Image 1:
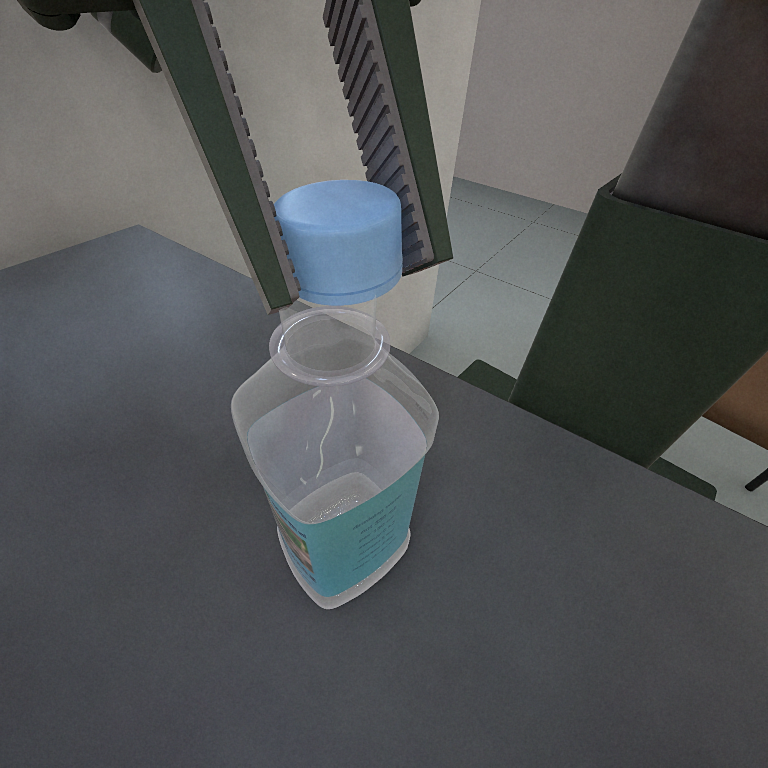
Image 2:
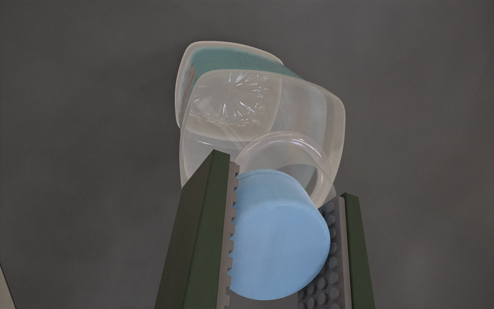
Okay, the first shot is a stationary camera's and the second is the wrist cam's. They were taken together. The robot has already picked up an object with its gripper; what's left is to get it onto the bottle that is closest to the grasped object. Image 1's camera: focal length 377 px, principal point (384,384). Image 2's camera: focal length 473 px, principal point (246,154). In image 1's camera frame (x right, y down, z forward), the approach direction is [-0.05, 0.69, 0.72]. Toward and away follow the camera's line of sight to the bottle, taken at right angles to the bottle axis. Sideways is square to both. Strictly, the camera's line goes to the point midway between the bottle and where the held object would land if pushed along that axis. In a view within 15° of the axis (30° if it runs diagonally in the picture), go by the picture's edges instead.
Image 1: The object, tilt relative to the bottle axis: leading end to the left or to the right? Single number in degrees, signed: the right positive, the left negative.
5
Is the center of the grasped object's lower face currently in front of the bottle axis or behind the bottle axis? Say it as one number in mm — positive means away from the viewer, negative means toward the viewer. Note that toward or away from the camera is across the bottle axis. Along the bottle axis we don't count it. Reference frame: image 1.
10.2
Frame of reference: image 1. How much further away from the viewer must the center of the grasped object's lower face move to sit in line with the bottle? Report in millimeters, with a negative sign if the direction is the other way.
-10.2
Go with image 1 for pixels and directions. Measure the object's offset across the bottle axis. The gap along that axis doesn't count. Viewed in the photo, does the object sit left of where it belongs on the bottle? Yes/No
No
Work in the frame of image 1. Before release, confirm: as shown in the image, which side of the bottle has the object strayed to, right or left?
Right
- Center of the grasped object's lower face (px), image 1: (344,273)
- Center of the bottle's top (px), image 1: (330,339)
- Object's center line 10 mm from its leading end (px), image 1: (340,237)
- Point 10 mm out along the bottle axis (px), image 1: (328,309)
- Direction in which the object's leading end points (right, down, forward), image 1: [0.03, 0.69, 0.72]
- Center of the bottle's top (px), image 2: (281,181)
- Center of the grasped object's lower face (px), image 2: (258,217)
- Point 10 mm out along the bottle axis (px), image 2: (288,194)
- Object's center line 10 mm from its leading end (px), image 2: (266,235)
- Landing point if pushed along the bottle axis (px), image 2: (249,196)
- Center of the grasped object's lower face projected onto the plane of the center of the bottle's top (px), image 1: (345,317)
